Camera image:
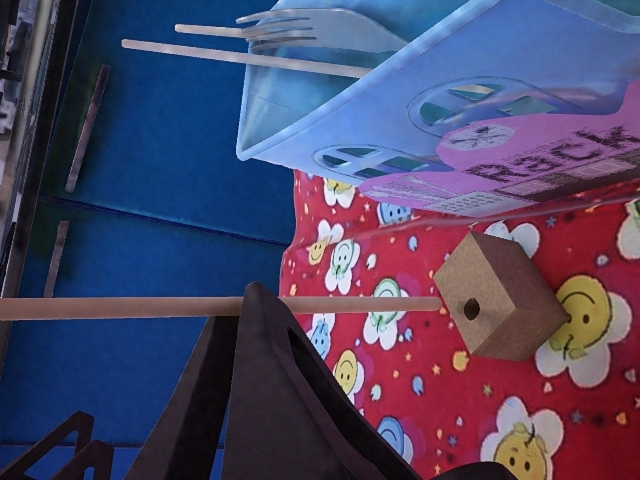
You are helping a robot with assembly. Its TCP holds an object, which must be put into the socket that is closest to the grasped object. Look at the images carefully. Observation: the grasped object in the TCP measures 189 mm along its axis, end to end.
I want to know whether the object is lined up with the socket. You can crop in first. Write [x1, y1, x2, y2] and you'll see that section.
[330, 220, 510, 400]
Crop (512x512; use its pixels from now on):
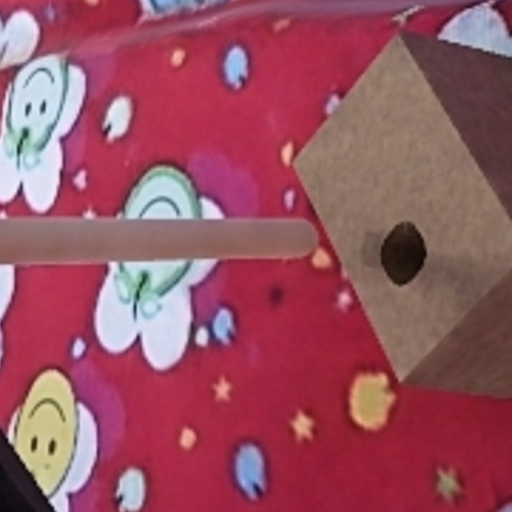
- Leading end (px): (304, 237)
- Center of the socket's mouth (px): (402, 253)
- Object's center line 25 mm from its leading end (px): (204, 238)
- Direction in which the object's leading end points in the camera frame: [0.65, 0.08, 0.75]
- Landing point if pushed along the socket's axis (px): (368, 248)
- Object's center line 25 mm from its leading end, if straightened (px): (153, 211)
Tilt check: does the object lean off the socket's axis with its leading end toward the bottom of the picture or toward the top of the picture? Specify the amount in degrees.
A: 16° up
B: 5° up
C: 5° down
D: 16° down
B
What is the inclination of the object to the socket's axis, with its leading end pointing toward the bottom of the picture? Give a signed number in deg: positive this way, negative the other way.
-5
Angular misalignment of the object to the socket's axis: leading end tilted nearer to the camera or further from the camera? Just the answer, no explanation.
Further
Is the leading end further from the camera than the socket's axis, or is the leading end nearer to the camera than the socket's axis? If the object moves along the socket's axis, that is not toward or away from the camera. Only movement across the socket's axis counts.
Further
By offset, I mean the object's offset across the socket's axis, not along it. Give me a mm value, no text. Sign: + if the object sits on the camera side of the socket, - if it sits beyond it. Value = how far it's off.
-6.8
